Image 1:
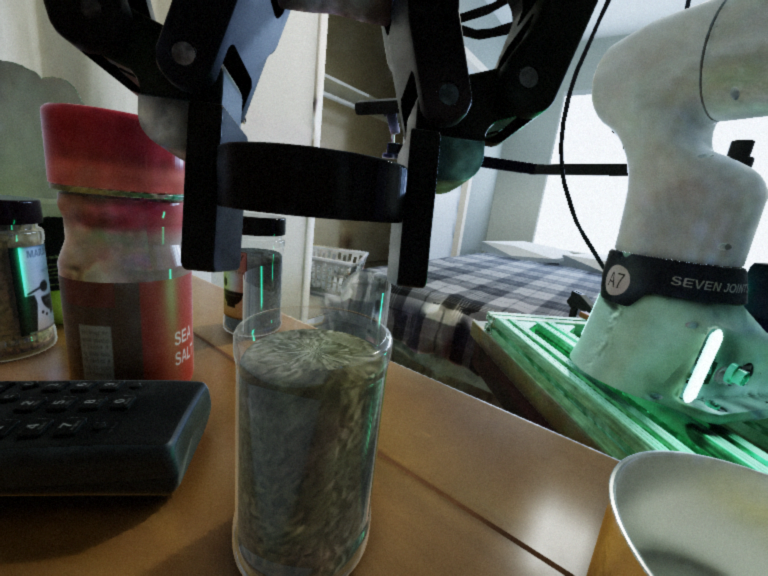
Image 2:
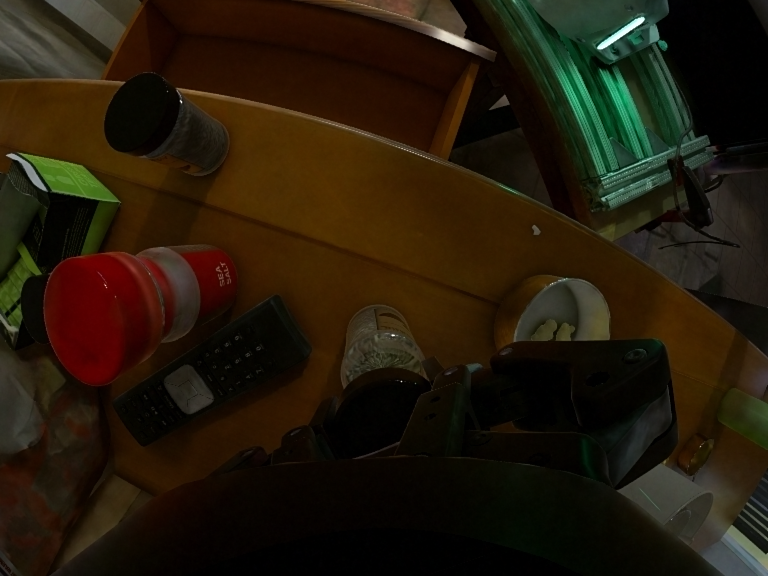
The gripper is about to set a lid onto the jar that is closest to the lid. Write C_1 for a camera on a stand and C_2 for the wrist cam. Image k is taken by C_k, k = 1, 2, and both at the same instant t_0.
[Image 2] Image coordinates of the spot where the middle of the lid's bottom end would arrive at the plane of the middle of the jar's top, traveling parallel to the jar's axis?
x=384, y=383
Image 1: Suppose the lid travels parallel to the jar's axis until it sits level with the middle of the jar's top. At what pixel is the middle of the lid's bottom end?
x=308, y=332
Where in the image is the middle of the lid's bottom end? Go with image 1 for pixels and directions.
x=315, y=213
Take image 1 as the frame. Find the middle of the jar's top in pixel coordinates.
x=317, y=327
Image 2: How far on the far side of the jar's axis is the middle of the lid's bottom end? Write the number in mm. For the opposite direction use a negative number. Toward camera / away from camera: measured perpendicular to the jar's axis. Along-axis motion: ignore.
5
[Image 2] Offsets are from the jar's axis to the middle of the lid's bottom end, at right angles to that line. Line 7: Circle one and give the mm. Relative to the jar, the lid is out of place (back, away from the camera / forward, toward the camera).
Back, away from the camera, 5 mm
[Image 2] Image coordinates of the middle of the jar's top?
x=384, y=375
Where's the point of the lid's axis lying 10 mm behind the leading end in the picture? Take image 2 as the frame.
x=390, y=427
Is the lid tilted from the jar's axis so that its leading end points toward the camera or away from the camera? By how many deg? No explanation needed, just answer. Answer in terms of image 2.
Away, 0.7 deg
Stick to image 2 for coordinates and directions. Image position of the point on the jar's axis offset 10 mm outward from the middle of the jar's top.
x=385, y=383
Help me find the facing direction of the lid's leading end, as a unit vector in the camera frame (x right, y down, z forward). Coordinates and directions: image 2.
[-0.05, -0.14, 0.99]
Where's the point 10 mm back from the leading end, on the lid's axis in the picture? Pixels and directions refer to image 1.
x=317, y=172
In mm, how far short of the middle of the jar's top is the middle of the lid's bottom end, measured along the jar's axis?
32 mm
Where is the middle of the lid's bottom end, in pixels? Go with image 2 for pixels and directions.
x=389, y=415
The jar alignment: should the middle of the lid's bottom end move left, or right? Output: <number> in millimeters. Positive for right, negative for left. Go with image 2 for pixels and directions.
1
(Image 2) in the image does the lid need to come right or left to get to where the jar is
right
